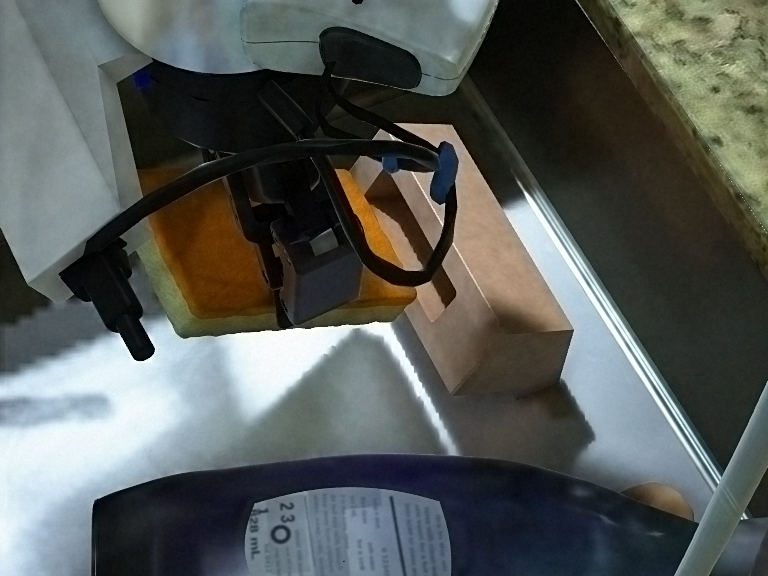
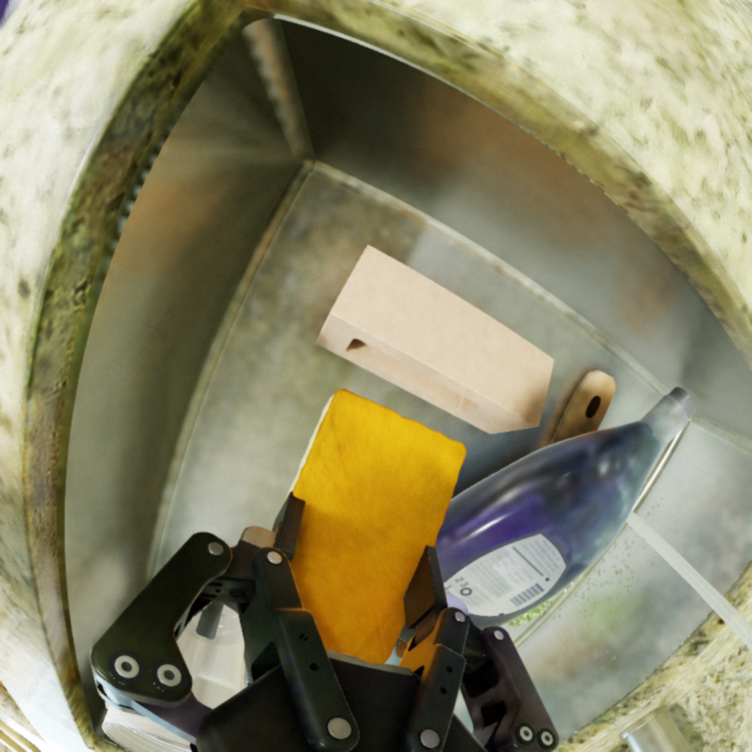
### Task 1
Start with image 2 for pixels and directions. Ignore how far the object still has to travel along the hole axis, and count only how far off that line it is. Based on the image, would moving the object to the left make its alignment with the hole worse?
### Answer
No
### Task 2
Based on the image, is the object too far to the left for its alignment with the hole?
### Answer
No
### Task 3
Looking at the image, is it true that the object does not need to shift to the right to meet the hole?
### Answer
Yes
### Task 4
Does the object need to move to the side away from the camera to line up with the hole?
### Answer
Yes
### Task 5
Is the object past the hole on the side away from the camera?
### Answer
No
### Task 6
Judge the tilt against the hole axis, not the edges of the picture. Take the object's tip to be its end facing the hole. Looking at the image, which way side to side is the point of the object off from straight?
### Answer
Left
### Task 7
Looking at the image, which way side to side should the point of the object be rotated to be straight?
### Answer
Right
